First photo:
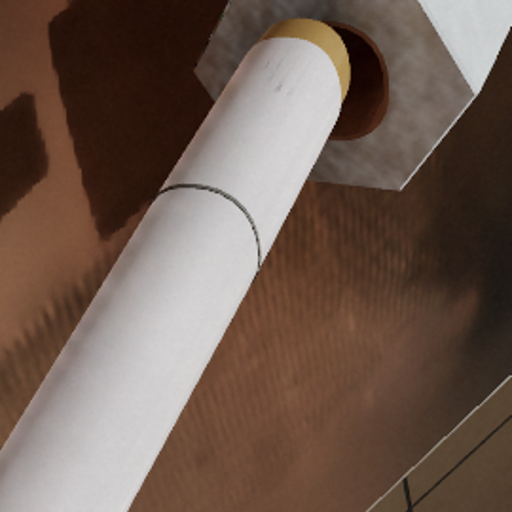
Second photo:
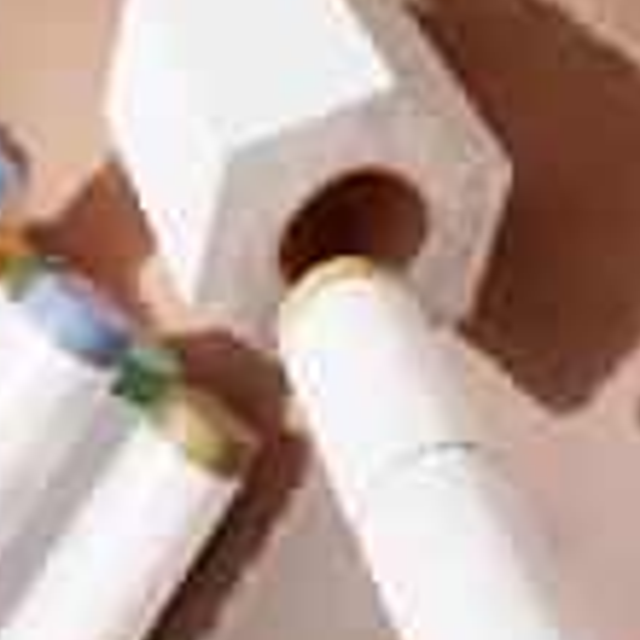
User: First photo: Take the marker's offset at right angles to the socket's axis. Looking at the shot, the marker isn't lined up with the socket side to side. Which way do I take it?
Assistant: Right

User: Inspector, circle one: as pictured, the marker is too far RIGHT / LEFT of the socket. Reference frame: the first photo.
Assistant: Left

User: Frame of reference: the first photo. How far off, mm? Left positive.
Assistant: 4 mm

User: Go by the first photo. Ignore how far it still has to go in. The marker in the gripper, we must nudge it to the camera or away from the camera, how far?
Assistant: Away from the camera, 5 mm.

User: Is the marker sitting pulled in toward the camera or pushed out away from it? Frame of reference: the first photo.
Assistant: Pulled in toward the camera, 5 mm.
